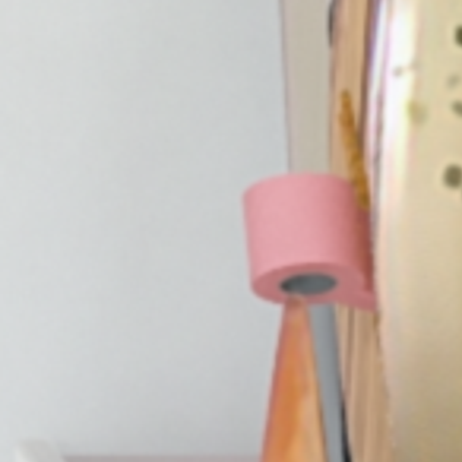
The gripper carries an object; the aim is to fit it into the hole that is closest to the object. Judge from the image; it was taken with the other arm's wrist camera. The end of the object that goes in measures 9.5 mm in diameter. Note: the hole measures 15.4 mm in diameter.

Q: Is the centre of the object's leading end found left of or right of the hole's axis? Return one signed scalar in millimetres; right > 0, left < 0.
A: -3.9
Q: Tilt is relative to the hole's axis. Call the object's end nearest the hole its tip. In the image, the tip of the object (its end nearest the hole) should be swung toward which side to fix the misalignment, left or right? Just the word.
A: left
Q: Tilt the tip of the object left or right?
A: Left
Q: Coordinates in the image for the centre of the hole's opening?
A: [308, 284]
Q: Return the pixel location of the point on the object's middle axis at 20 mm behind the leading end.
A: [294, 360]
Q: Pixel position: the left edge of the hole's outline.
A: [281, 286]
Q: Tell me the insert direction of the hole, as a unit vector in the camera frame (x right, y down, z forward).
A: [0.00, -0.83, 0.55]
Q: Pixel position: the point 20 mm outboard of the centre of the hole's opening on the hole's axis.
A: [315, 349]
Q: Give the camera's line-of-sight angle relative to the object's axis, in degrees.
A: 68
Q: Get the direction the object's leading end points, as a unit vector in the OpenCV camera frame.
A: [0.11, -0.84, 0.53]
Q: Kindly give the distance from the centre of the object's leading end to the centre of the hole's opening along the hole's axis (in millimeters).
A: 3.1
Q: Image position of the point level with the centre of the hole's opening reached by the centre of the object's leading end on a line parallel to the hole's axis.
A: [294, 285]
